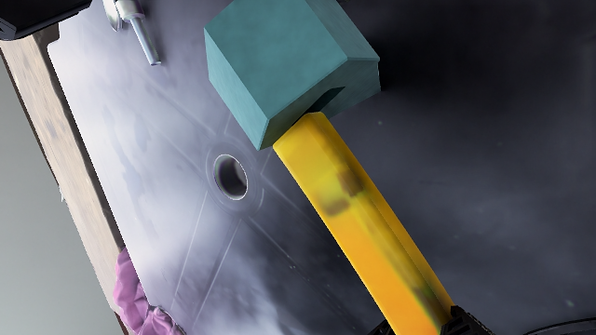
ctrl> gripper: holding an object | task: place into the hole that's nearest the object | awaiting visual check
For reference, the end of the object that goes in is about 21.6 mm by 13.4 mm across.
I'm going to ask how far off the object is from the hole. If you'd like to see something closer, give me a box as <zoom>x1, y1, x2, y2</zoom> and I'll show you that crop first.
<zoom>180, 20, 430, 270</zoom>
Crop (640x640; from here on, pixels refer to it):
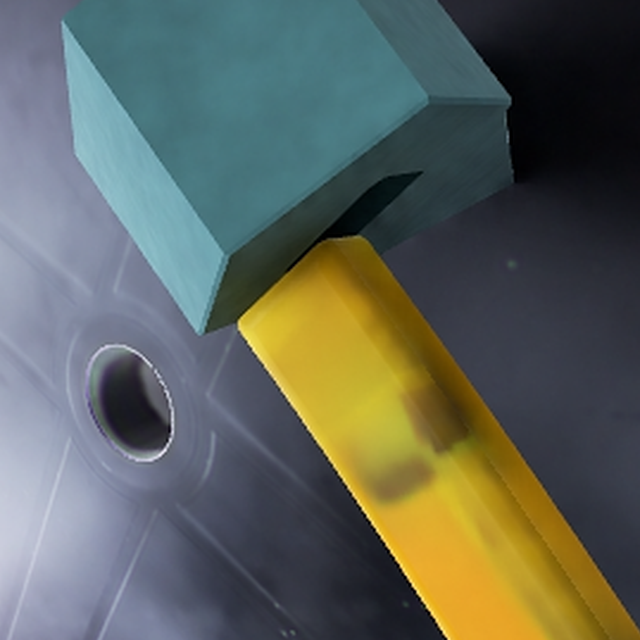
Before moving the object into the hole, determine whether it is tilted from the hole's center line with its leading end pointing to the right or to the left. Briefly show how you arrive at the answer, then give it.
Leading end at (294, 274)
50 mm back along its center line: (482, 564)
If it were straight, that would be at (493, 557)
The difference has a component of 12.8 px to the left
At about 7.04 px/mm, that's 12.8 / 7.04 = 1.8 mm
Its tail end leans asin(1.8 / 50) = 2° that way, so its leading end points to the right
Final answer: Right
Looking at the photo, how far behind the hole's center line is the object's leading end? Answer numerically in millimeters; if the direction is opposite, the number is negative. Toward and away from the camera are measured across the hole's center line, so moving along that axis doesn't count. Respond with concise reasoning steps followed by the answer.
Leading end at (294, 274), hole at (350, 224)
Gap along the axis ≈ 1.7 mm
Pushed straight in, it lands at (287, 265)
Its miss has a component of 4.7 px toward the viewer
Scale that way ≈ 1.55 px/mm
Offset = 4.7 / 1.55 = 3.0 mm
Final answer: -3.0
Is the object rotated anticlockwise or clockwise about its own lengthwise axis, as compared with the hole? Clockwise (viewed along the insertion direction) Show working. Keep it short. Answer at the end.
Across its leading end, its midline runs from (250, 311) to (342, 233)
Matched to the hole, that would run from (254, 310) to (338, 233)
So it's rolled about 7° clockwise
Final answer: Clockwise
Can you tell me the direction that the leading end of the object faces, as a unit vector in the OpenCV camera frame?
[-0.54, -0.84, 0.09]
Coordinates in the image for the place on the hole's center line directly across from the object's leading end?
(356, 233)
